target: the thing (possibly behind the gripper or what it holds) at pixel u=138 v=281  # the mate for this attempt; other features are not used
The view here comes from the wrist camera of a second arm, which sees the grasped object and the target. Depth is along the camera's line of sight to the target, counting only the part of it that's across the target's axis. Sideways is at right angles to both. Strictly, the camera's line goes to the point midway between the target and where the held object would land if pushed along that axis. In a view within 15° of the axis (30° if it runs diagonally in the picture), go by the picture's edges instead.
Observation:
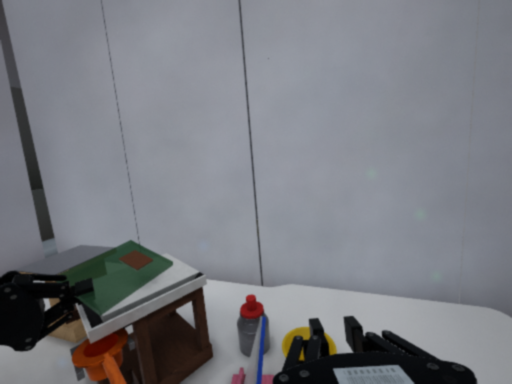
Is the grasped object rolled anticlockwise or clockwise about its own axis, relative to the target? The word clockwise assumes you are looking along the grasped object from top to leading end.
anticlockwise
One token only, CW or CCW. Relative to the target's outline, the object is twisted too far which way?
CCW
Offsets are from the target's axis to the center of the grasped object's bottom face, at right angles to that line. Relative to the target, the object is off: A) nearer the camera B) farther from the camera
A
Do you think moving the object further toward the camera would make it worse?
Yes
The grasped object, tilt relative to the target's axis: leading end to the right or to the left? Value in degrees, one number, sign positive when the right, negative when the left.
-2
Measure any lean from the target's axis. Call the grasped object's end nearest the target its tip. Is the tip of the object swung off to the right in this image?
No.
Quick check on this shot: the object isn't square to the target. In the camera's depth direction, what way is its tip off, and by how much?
Away from the camera, 16°
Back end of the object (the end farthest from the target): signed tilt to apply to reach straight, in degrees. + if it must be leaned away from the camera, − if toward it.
16°
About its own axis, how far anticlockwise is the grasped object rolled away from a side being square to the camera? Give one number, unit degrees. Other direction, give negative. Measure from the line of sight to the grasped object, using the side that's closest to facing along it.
29
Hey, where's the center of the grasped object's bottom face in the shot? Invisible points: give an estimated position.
(118, 272)
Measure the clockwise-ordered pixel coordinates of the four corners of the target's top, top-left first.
(70, 287), (166, 253), (206, 274), (87, 332)
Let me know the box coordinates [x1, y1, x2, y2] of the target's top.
[70, 253, 206, 332]
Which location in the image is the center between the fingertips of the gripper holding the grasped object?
(97, 287)
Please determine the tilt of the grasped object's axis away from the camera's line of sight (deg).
52
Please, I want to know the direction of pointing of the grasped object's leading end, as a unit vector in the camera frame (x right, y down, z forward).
[-0.10, 0.93, 0.35]
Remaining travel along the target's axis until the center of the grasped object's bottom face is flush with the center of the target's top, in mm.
28.0 mm
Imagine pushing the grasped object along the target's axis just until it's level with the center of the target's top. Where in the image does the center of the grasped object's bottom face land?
(122, 291)
